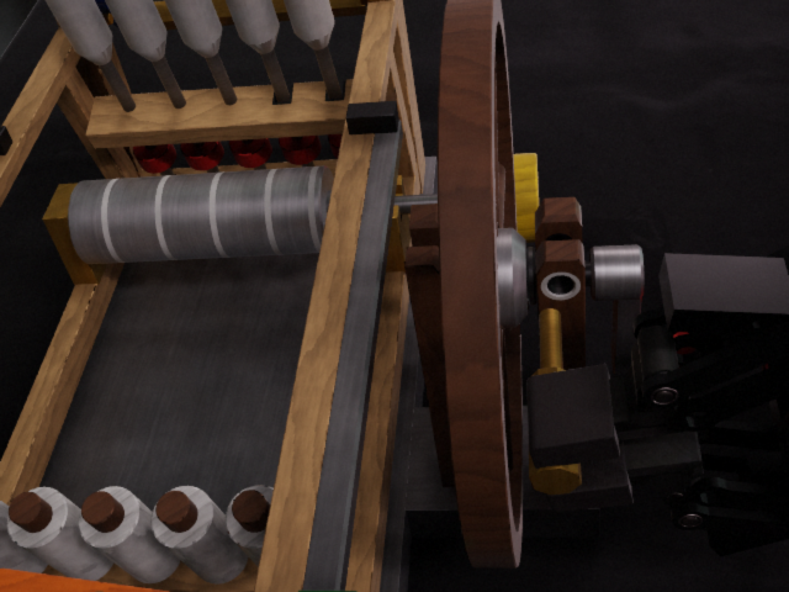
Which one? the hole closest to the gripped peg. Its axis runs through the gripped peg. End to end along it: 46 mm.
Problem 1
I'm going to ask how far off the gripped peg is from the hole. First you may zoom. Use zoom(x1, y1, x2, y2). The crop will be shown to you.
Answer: zoom(440, 260, 590, 410)
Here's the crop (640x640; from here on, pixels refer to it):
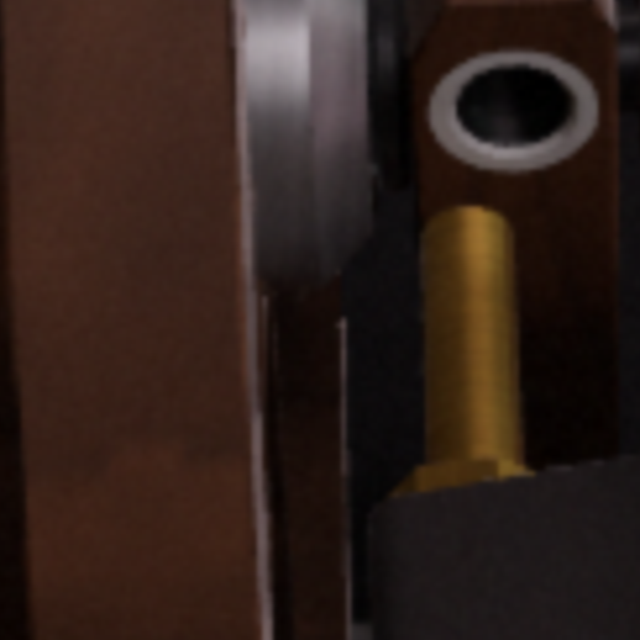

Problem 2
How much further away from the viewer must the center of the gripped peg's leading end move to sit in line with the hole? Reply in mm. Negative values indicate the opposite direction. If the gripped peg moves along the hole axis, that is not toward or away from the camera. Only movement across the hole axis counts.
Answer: -7.3

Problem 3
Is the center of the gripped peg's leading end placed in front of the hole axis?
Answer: No

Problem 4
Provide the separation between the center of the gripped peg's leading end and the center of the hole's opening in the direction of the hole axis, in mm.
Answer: 1.6

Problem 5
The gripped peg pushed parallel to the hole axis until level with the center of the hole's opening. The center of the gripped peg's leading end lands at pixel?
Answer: (466, 204)

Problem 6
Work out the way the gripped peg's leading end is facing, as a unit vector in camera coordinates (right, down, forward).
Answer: [0.08, -0.74, 0.67]

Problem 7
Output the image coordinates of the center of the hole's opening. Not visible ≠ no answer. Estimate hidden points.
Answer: (513, 110)

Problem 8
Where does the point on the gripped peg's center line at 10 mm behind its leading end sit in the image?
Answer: (471, 367)

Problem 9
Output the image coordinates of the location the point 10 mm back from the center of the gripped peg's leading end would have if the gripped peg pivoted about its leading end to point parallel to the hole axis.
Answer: (470, 365)

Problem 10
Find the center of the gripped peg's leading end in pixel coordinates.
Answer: (466, 225)

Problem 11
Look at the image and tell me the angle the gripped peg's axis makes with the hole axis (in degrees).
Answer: 1
